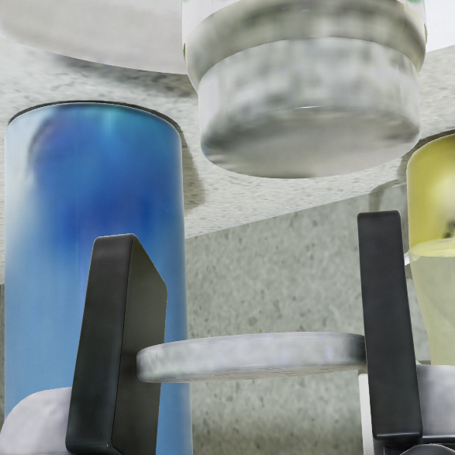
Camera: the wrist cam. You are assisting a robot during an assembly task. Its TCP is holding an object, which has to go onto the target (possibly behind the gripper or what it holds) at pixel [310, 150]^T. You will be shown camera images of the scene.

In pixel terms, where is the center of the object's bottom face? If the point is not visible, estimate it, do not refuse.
[253, 345]
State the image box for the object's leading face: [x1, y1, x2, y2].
[136, 330, 369, 356]
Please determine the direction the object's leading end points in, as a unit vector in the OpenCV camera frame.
[-0.06, -0.98, 0.20]
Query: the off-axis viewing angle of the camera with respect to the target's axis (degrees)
72°
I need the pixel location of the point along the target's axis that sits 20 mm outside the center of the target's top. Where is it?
[317, 255]
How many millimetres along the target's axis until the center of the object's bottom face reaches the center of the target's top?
35.8 mm
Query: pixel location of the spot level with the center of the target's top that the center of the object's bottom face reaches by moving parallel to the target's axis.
[243, 141]
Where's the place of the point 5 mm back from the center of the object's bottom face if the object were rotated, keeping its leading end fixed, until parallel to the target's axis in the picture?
[255, 375]
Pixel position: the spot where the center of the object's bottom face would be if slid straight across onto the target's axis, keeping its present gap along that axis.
[323, 342]
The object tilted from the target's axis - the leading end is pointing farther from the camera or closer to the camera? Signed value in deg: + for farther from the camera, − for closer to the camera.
3
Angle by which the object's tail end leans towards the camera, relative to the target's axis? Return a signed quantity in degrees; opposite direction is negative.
3
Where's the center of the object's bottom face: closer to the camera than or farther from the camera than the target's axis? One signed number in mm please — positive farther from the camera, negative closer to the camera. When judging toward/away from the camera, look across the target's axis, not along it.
-7.3
